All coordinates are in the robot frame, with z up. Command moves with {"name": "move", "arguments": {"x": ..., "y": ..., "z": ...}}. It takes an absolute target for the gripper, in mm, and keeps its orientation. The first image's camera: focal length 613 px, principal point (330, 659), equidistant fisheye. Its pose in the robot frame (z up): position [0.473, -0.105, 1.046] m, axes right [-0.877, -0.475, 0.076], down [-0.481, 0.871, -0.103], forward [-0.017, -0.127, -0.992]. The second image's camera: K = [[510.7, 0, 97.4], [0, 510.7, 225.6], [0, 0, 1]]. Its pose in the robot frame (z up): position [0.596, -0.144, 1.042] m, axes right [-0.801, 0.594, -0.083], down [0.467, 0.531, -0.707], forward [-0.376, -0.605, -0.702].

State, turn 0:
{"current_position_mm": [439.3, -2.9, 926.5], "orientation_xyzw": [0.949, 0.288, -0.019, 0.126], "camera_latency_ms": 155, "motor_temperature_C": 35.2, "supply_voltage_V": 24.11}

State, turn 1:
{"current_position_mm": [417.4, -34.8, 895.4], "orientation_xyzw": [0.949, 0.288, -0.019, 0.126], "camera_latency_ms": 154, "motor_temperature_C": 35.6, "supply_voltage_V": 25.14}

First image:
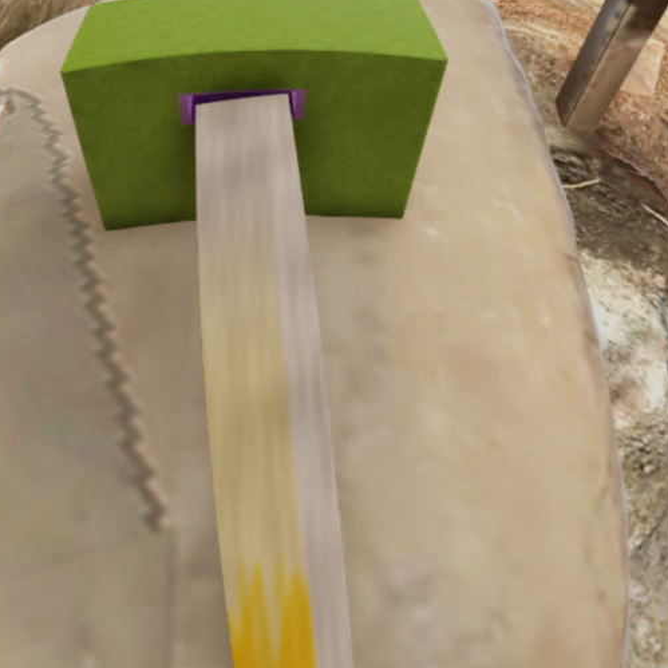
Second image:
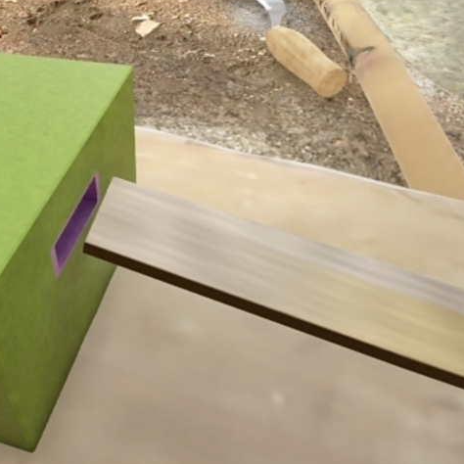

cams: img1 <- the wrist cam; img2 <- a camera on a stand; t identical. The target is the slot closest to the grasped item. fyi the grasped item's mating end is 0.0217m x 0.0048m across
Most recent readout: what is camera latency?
154 ms
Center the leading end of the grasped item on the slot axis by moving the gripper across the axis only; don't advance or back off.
{"name": "move", "arguments": {"x": 417.6, "y": -34.7, "z": 891.3}}
